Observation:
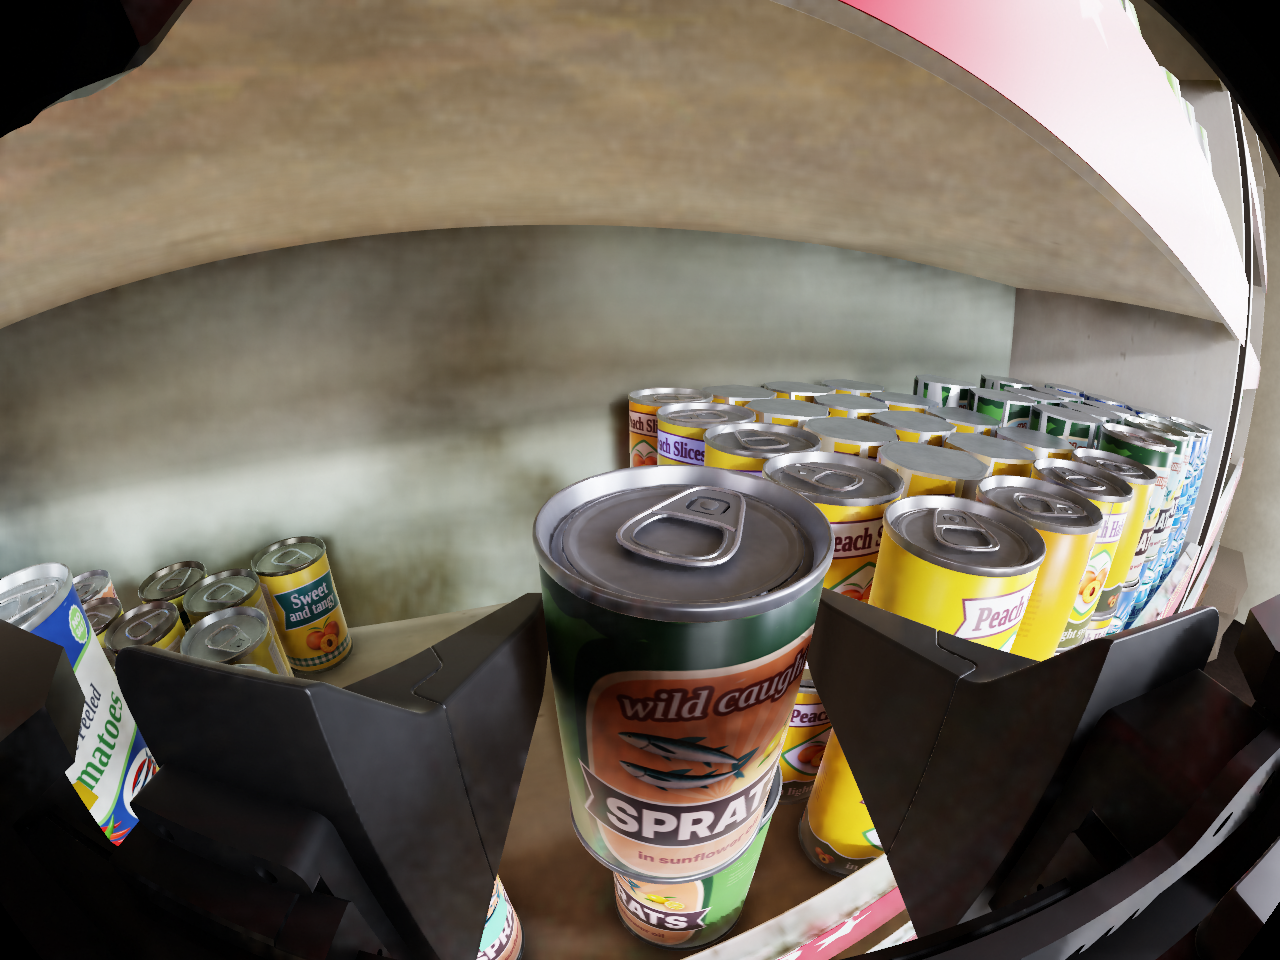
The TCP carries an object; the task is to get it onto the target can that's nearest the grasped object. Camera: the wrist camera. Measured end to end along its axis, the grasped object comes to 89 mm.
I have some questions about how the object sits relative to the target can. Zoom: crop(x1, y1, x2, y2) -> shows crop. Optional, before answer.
crop(210, 260, 910, 960)
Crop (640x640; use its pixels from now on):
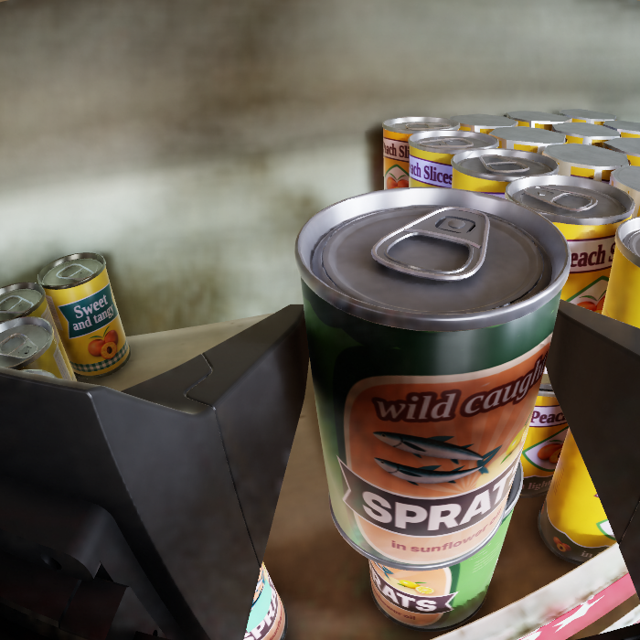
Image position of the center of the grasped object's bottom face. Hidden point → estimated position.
(417,495)
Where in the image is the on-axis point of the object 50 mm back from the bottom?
(425,382)
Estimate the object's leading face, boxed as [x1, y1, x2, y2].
[329, 431, 505, 571]
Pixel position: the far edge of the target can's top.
(444,413)
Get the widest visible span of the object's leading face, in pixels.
176 px
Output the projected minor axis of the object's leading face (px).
139 px
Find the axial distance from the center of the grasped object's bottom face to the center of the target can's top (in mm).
1.8 mm
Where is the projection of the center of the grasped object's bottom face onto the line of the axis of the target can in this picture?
(442,465)
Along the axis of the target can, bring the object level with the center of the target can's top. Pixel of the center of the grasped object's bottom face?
(417,498)
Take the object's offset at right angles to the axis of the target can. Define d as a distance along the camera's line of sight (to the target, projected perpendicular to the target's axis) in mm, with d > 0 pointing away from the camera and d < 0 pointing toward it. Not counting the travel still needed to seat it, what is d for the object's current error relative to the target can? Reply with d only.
-12.8
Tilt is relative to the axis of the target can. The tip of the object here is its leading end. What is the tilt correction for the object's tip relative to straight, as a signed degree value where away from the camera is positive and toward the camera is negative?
-3°
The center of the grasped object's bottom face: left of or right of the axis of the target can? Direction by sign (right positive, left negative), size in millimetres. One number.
-6.8
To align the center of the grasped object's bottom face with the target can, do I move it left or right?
right
